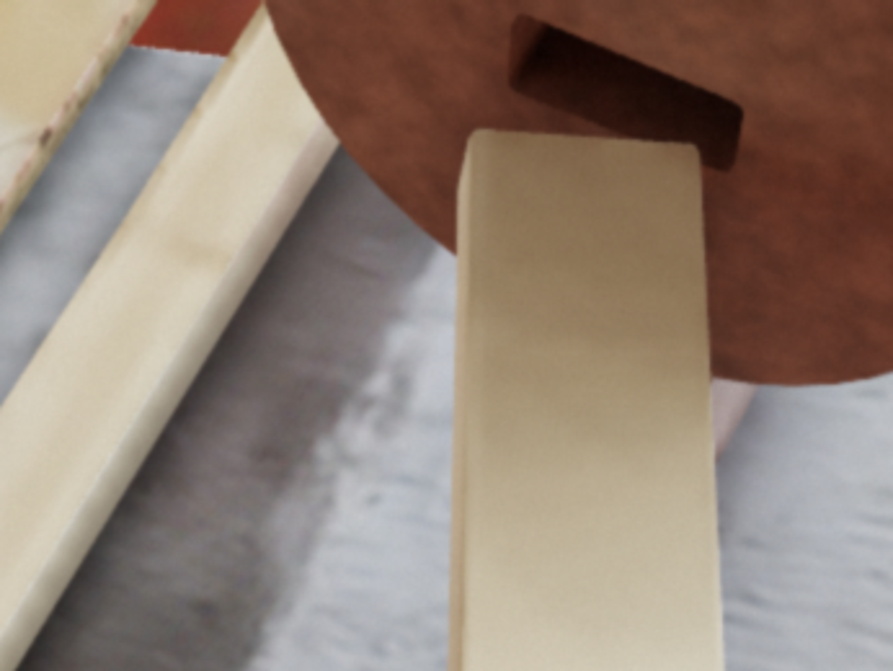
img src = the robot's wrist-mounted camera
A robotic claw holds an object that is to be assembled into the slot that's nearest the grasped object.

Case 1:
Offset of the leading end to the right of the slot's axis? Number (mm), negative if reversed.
0
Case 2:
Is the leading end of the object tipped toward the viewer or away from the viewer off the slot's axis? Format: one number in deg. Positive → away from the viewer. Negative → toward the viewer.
+12
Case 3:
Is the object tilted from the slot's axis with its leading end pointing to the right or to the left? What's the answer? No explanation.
left
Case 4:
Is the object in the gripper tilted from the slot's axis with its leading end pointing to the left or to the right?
left
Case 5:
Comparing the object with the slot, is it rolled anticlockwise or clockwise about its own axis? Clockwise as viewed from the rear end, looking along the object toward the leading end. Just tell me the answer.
clockwise
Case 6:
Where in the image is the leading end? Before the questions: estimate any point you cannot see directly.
[578, 160]
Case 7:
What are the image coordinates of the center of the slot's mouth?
[623, 97]
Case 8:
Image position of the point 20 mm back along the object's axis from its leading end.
[582, 388]
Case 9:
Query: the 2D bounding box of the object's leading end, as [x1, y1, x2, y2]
[457, 116, 701, 202]
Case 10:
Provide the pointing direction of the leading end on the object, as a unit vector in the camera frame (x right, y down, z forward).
[-0.01, -0.90, 0.44]
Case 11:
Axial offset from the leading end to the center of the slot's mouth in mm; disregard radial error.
7 mm
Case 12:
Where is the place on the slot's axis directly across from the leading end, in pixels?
[582, 165]
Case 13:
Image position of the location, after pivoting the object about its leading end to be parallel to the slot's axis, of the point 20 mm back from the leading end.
[450, 372]
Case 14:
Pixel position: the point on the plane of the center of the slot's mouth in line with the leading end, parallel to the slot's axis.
[619, 91]
